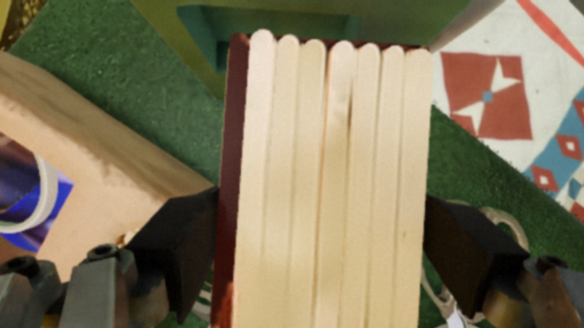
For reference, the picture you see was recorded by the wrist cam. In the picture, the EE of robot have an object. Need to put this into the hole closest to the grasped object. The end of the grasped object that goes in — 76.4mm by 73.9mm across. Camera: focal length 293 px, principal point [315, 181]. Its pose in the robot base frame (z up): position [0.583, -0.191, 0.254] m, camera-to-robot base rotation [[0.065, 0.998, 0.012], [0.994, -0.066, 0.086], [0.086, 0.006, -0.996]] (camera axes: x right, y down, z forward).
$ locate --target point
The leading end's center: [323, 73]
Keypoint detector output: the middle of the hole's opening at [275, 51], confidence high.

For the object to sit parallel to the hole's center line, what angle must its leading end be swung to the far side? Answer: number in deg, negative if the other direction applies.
-1
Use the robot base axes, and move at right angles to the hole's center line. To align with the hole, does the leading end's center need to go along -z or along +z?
-z
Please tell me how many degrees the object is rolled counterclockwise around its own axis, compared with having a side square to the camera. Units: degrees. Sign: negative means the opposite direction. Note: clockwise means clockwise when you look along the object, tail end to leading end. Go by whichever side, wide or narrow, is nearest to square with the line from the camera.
-5
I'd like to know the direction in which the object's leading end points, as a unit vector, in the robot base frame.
[-0.99, 0.10, -0.01]
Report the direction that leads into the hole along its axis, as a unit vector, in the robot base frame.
[-1.00, 0.08, 0.00]
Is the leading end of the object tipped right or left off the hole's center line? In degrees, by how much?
1° right
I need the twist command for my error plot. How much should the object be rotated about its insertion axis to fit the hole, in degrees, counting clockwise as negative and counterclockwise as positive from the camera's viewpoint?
-2°
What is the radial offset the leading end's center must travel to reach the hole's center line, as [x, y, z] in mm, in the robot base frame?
[-1.9, -23.5, -13.8]
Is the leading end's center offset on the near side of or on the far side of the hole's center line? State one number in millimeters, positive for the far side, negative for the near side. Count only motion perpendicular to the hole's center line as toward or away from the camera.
-13.2
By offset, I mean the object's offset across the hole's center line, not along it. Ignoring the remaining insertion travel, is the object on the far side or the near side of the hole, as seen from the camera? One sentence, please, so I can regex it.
It is on the near side.
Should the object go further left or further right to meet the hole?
left
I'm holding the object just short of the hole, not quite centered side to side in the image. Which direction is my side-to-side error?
Rightward.
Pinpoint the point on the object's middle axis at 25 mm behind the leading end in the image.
[321, 125]
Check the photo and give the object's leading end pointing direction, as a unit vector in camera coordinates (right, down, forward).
[0.04, -1.00, 0.01]
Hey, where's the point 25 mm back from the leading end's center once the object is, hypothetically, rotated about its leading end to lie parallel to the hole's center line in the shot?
[322, 126]
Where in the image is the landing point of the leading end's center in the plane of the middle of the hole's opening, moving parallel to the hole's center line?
[323, 41]
